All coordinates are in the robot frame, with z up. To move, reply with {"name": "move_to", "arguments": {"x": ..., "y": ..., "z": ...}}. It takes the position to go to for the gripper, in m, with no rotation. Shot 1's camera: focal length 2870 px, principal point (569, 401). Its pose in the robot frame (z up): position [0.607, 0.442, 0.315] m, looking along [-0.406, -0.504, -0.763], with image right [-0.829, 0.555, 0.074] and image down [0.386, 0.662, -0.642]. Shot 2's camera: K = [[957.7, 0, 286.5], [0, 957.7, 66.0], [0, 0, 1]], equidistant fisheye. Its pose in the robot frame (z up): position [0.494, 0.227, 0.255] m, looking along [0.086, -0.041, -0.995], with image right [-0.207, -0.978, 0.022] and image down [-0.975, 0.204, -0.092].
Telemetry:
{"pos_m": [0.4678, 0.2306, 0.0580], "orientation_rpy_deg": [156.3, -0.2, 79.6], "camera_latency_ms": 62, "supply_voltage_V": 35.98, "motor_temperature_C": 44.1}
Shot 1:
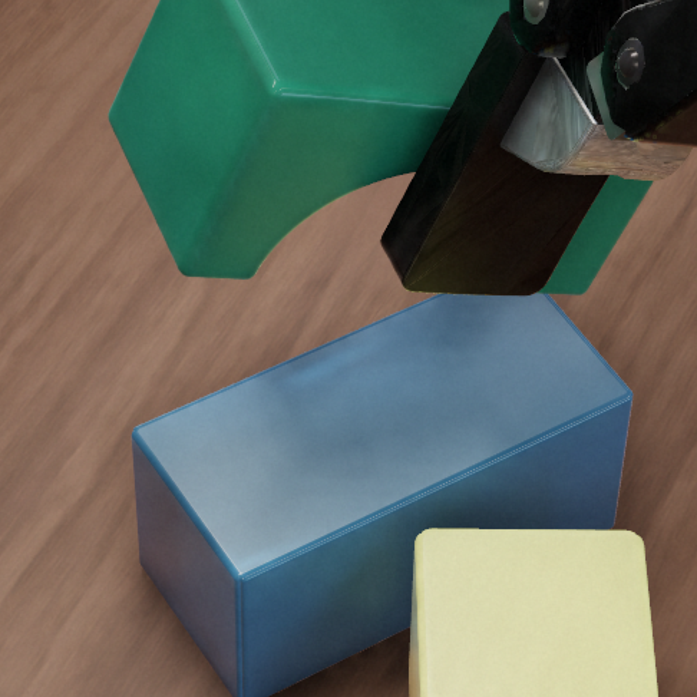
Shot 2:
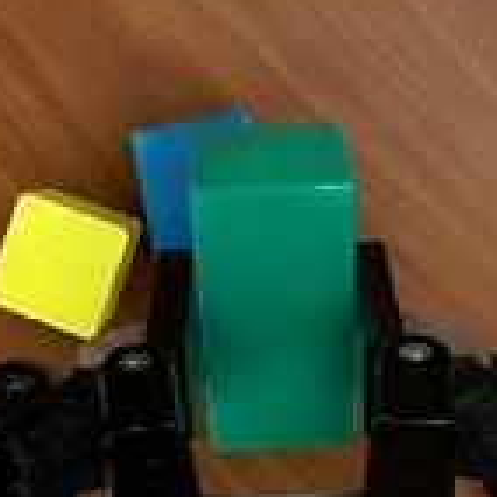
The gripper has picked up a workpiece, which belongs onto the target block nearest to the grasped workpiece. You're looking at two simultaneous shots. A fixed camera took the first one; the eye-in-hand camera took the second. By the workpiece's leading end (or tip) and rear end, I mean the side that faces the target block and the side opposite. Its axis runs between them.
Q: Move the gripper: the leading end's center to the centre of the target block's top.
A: {"name": "move_to", "arguments": {"x": 0.4703, "y": 0.2442, "z": 0.0344}}
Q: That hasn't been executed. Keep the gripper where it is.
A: {"name": "move_to", "arguments": {"x": 0.4678, "y": 0.2306, "z": 0.0580}}
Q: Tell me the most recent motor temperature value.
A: 44.1 C
